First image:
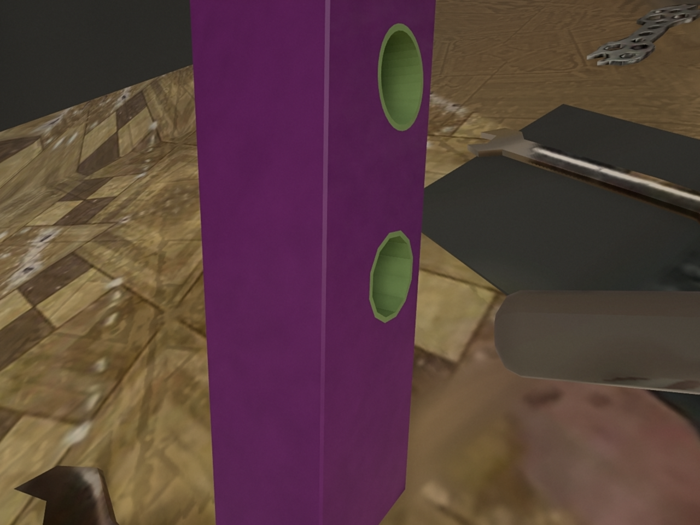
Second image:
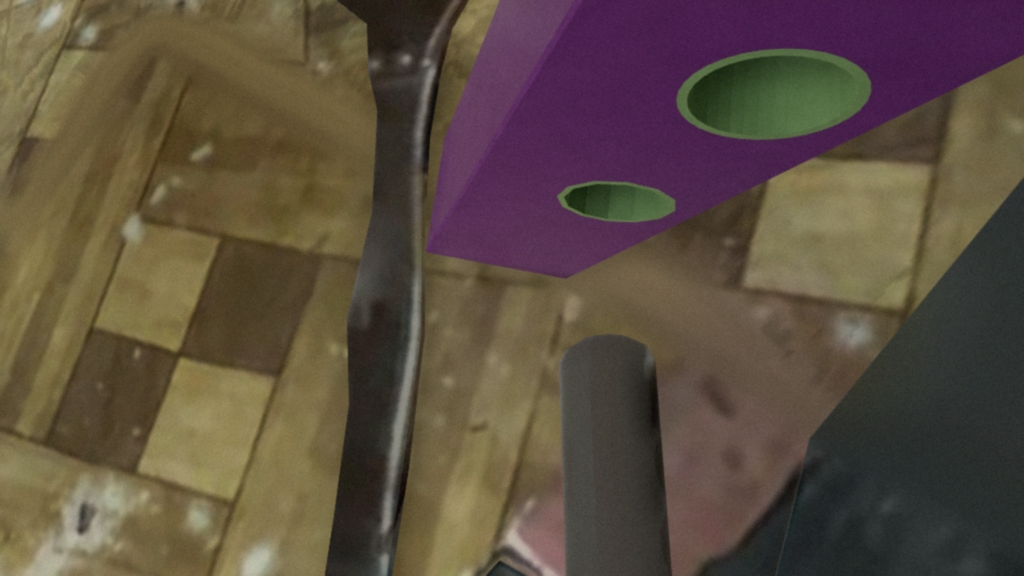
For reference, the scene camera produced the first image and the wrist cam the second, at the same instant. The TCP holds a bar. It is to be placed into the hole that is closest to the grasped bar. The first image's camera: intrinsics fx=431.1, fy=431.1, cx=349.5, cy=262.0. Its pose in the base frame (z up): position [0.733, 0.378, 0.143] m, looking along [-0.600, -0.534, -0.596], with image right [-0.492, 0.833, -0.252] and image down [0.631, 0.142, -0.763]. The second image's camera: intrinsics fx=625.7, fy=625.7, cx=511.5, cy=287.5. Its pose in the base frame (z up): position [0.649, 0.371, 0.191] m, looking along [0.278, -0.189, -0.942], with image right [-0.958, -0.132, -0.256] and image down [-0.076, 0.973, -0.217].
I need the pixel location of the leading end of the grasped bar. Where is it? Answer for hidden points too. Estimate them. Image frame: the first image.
x=494, y=331

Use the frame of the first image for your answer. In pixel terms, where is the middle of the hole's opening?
x=392, y=276

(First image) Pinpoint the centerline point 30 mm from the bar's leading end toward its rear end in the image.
x=647, y=340

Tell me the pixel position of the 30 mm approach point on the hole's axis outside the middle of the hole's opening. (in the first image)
x=516, y=298

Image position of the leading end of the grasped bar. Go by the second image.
x=606, y=335

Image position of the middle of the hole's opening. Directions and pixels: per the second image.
x=616, y=203

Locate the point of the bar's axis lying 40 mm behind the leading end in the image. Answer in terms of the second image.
x=616, y=542

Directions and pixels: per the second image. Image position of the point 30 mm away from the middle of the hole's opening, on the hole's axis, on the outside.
x=600, y=353

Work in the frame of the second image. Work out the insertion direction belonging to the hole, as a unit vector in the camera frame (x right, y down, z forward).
[0.13, -0.97, 0.19]

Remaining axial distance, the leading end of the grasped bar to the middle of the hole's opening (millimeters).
25.0 mm

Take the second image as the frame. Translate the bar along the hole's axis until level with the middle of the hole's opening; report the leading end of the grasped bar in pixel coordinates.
x=618, y=221

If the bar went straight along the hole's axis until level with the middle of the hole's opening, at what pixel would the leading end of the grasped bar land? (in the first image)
x=400, y=310

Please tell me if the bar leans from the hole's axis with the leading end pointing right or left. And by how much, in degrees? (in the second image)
Left, 8°

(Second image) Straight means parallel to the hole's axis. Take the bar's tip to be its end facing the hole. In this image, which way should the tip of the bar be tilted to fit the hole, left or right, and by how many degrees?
Right, 8 degrees

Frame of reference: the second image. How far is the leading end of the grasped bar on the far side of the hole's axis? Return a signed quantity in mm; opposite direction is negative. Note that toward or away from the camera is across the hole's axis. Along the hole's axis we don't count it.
11.5

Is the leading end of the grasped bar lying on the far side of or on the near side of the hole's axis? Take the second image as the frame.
Far side

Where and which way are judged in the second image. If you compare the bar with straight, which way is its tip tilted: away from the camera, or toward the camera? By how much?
Away from the camera, 5 degrees

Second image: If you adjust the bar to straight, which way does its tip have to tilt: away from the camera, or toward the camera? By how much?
Toward the camera, 5 degrees

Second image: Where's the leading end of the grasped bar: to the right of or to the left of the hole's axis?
Right

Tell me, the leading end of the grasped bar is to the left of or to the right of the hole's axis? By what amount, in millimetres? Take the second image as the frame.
Right, 0.8 mm

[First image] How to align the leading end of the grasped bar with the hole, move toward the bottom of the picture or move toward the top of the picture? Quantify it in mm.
Up, 8.2 mm

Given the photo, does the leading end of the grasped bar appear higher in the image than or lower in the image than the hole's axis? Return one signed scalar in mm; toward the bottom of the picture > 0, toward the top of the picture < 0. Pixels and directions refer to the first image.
8.2
